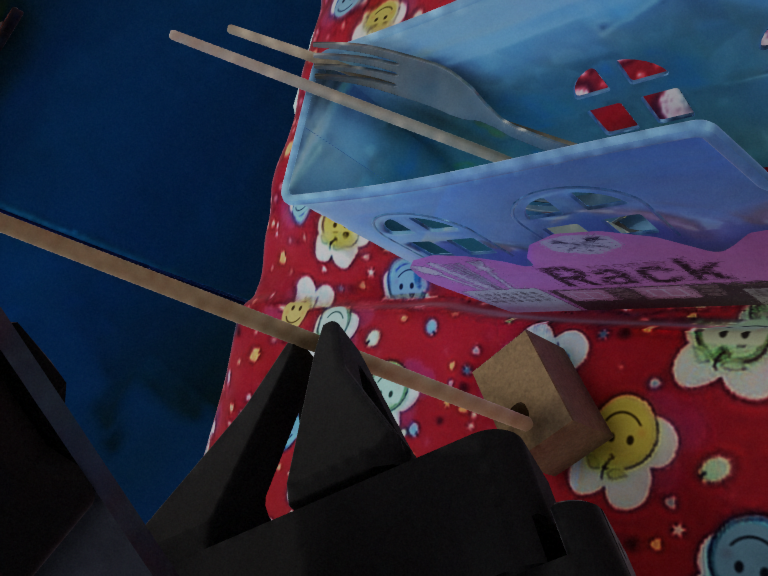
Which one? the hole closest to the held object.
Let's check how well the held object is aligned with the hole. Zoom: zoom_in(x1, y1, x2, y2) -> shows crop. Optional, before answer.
zoom_in(470, 380, 590, 500)
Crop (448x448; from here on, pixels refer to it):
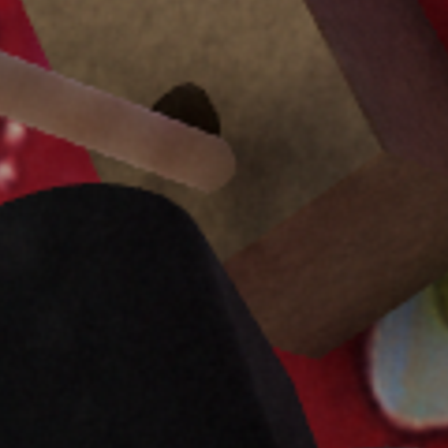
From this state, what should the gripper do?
Shift the held object 2.2 mm toward the top of the picture and 6.7 mm further from the camera. Then push it straight in.
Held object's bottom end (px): (216, 166)
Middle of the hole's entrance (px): (181, 128)
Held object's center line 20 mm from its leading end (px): (92, 118)
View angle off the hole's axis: 36°
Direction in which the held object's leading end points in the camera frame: [0.68, 0.34, 0.65]
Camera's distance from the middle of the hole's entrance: 26.6 cm
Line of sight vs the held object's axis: 35°
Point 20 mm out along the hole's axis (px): (57, 81)
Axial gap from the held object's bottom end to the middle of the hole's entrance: 2.1 mm
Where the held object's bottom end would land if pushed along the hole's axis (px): (228, 170)
